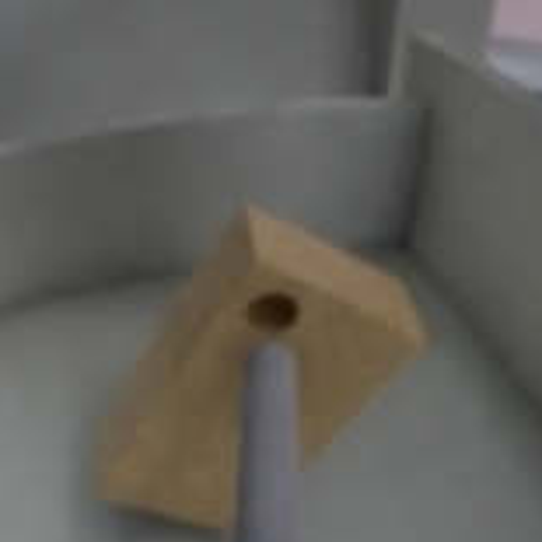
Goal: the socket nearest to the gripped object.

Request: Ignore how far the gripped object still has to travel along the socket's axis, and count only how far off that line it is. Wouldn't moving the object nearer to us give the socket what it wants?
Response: Yes
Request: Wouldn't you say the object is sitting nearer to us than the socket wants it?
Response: No
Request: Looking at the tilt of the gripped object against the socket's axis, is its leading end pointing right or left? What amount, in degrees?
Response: Right, 6 degrees
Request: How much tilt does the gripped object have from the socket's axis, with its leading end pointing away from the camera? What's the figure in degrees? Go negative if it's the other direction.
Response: 9
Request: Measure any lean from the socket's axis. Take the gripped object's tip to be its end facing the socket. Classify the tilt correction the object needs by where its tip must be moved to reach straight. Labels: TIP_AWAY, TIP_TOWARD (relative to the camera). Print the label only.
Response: TIP_TOWARD
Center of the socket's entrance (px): [272, 313]
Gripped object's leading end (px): [269, 357]
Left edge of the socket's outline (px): [246, 318]
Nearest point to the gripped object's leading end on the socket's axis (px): [278, 340]
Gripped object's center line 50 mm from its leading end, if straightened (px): [300, 518]
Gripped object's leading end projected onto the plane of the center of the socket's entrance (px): [264, 330]
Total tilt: 11 degrees
